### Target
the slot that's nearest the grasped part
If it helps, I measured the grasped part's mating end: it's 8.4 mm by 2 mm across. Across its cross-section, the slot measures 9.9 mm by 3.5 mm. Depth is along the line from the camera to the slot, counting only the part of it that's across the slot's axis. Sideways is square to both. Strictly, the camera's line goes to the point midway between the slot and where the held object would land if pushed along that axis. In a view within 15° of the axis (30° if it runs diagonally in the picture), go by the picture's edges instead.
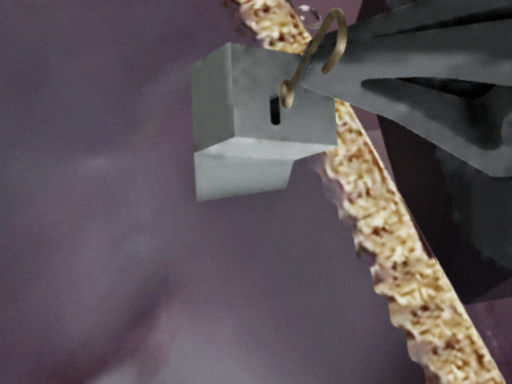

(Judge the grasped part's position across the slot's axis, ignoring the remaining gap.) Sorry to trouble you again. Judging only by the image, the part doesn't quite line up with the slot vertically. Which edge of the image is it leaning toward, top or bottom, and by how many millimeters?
Top, 2 mm
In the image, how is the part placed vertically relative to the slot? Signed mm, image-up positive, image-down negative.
+2 mm
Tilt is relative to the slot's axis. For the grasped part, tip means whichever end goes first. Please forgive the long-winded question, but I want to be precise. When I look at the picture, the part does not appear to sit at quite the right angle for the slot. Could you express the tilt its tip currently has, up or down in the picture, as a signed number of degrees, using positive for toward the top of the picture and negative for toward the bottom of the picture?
-15.7°
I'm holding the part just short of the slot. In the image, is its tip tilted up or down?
Down
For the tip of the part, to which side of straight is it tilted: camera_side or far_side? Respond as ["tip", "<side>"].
["tip", "far_side"]
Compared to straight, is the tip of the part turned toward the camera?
No
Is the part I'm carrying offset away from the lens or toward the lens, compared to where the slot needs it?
It's offset toward the lens.
